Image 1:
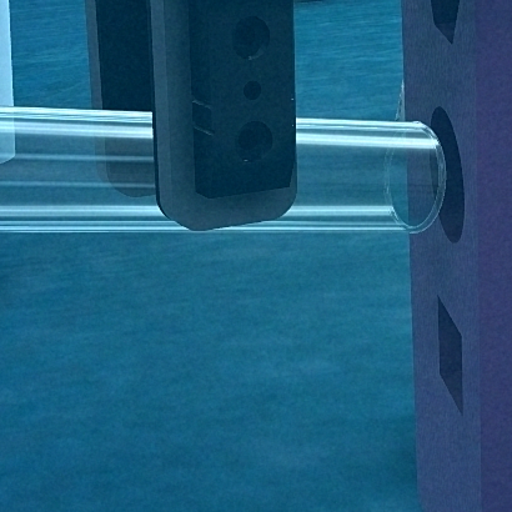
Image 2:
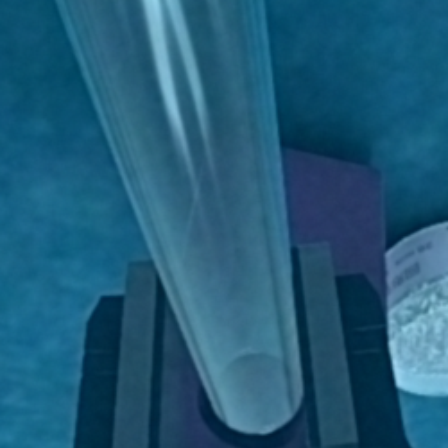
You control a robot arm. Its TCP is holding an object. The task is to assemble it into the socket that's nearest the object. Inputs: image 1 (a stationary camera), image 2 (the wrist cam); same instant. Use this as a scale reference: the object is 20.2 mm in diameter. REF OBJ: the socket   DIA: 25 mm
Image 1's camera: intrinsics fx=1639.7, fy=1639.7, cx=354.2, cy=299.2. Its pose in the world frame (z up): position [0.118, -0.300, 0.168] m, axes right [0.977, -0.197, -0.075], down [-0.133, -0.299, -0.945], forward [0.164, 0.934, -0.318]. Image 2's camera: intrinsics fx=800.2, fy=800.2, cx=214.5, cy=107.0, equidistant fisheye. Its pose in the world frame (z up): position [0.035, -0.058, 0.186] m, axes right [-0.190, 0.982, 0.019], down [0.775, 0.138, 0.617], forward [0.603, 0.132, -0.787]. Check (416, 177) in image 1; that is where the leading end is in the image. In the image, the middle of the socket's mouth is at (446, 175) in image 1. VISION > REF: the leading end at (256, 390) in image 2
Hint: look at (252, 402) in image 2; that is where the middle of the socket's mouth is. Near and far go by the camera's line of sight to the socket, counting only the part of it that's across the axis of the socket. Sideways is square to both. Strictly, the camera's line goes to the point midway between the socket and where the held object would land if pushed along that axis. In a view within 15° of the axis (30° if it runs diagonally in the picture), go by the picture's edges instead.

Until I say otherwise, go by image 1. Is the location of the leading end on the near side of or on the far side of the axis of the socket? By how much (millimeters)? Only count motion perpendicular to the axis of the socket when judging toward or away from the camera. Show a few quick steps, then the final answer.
Image 1: leading end at (416, 177), socket at (446, 175)
Image 2: leading end at (256, 390), socket at (252, 402)
Let g be the gap along the axis, d the offset away from image 1's camera, and s the offset downward in image 1
s ≈ -0.3 mm
In image 1 it looks 5.4 mm out along the axis: 0.97 g + 0.23 d = 5.4
In image 2 it looks -0.2 mm across the axis (right is positive): 0.79 d - 0.61 s = -0.2
Solving: g = 5.7 mm, d = -0.5 mm
=> Near side, 0.5 mm
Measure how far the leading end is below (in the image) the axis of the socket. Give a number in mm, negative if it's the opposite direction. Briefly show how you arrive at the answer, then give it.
Leading end at (416, 177), socket at (446, 175)
Gap along the axis ≈ 5.6 mm
Pushed straight in, it lands at (446, 173)
Its miss has a component of 1.4 px toward the top of the picture
Scale that way ≈ 5.51 px/mm
Offset = 1.4 / 5.51 = 0.3 mm
=> -0.3
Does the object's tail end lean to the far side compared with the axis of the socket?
No
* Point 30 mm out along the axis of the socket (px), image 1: (283, 195)
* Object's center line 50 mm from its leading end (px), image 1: (162, 172)
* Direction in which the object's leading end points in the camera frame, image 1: [0.86, -0.02, 0.51]
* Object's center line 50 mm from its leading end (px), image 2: (231, 289)
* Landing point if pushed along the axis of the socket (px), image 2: (250, 403)
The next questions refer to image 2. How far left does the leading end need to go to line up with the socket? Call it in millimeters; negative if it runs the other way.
-0.2
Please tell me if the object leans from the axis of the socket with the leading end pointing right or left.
Right
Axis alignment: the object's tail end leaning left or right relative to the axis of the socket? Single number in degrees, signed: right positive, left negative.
-12
